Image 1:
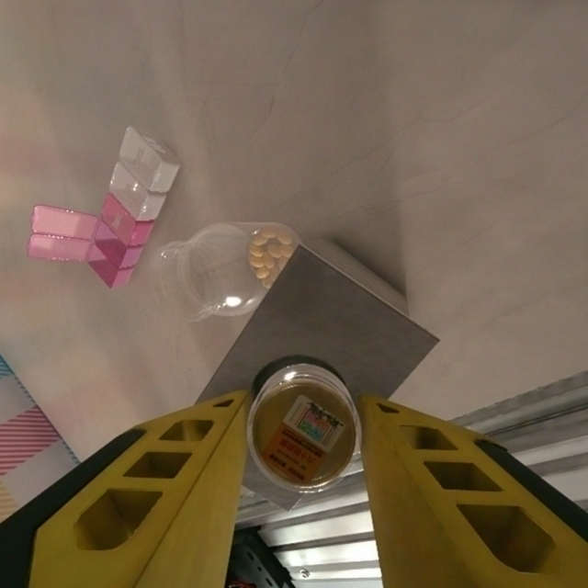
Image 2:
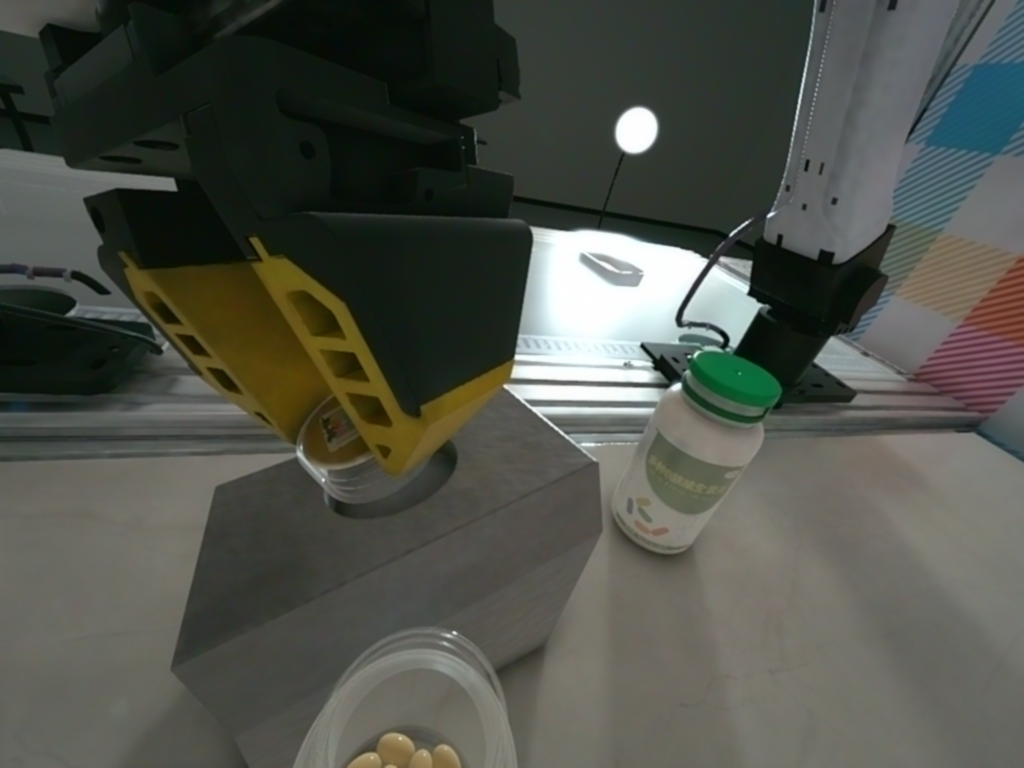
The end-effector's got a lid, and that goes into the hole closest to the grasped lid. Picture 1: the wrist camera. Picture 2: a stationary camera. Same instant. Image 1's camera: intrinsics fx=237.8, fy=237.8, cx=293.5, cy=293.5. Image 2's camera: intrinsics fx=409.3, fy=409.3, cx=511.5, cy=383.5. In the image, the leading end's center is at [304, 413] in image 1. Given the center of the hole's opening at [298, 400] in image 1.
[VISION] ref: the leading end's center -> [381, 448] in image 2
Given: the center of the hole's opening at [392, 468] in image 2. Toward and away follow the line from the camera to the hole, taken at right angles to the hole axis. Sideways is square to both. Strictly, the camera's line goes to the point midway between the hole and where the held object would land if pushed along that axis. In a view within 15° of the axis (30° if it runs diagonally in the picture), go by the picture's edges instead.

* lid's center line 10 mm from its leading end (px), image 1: [303, 426]
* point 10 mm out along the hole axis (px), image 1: [298, 417]
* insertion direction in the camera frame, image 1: [0.05, -0.21, 0.98]
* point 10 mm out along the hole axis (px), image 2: [383, 443]
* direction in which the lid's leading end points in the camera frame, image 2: [0.25, 0.71, 0.65]
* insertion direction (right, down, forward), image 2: [0.14, 0.88, 0.46]
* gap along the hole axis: 7.4 mm
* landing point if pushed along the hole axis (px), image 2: [387, 466]
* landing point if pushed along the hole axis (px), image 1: [304, 401]
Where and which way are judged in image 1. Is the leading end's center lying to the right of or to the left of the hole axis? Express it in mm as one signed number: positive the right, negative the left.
2.4
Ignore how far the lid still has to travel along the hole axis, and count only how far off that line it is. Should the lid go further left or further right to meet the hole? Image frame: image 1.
left
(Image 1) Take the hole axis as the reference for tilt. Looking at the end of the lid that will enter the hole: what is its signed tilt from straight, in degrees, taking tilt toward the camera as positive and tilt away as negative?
-16°
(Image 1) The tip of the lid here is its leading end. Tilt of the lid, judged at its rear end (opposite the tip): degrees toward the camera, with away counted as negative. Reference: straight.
16°
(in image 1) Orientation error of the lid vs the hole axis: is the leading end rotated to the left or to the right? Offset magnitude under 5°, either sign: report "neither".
neither
